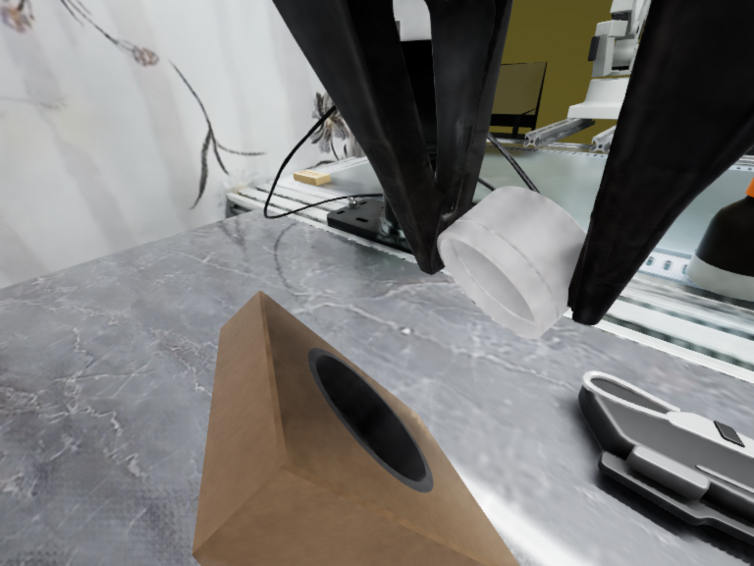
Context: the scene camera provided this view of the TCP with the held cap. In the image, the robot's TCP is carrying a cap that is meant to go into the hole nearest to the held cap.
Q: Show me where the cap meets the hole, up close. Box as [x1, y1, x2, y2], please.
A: [190, 96, 660, 566]
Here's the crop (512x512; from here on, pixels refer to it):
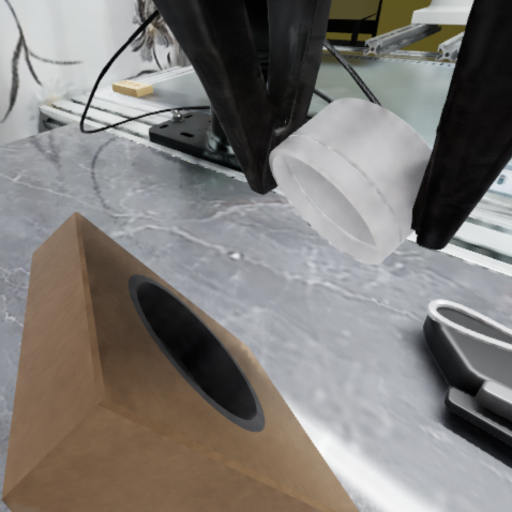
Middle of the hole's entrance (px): [196, 343]
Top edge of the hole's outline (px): [143, 281]
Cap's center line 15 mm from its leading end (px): [371, 162]
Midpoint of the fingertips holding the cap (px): [355, 195]
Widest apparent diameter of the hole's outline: 177 px
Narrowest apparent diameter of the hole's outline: 45 px
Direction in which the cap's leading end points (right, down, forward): [-0.76, 0.64, -0.09]
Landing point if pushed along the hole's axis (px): [191, 335]
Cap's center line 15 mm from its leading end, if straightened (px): [370, 157]
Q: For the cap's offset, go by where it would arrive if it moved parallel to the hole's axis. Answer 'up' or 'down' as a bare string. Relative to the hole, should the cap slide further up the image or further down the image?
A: down
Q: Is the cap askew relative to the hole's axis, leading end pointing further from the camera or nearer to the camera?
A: Nearer
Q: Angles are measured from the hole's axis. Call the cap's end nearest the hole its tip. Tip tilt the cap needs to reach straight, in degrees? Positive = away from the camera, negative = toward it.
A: +5°
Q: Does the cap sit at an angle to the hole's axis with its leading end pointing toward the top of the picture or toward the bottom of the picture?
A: Up
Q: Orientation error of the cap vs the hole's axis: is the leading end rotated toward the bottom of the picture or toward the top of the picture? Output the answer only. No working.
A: Up
